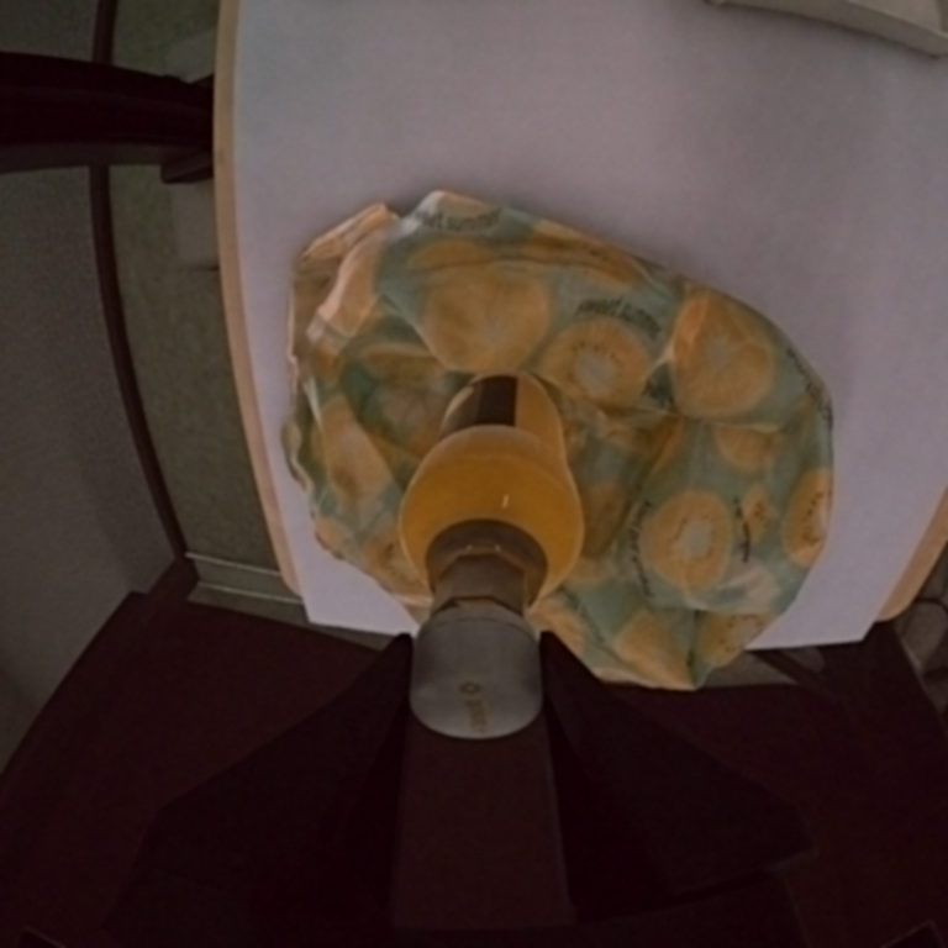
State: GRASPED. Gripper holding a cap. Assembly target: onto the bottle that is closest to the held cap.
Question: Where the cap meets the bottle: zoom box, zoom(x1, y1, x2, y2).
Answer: zoom(390, 510, 590, 710)
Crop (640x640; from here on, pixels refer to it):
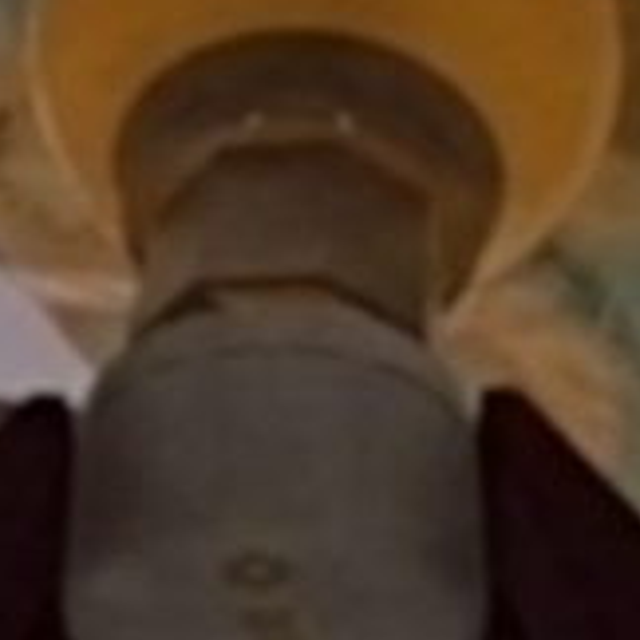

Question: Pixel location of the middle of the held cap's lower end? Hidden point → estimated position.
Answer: (276, 435)

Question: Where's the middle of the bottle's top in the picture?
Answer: (283, 381)

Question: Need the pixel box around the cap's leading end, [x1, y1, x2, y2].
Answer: [78, 303, 475, 543]

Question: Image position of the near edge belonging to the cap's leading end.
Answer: (293, 303)

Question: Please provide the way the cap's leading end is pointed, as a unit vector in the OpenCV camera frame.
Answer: [0.01, -0.52, 0.86]

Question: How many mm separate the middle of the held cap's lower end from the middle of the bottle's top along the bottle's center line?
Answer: 4.4 mm

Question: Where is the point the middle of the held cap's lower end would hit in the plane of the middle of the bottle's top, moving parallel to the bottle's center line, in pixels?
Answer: (282, 394)

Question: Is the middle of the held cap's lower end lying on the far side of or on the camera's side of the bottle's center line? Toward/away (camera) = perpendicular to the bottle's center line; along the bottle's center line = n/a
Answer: far side

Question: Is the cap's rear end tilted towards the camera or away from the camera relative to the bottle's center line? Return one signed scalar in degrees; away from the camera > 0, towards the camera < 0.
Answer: 0.6

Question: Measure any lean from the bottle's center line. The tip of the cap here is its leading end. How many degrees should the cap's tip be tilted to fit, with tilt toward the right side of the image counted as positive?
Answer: 5.3°

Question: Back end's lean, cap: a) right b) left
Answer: a
